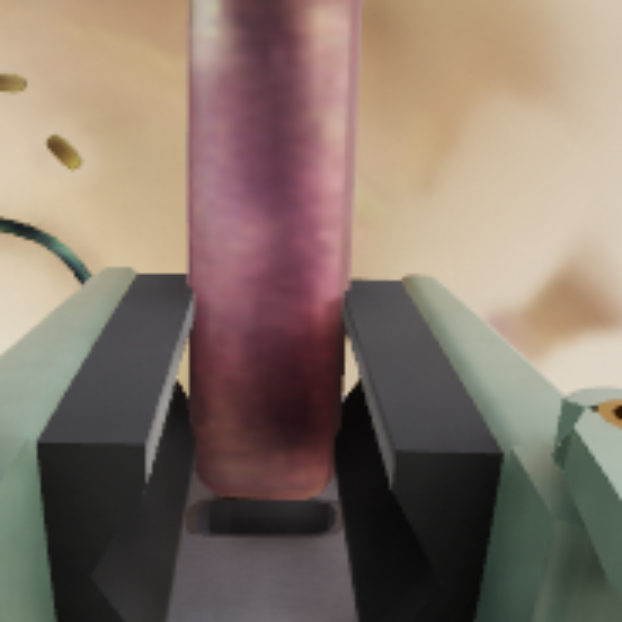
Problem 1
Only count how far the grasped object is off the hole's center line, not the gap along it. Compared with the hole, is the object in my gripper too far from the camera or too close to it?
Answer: It's too close to the camera.
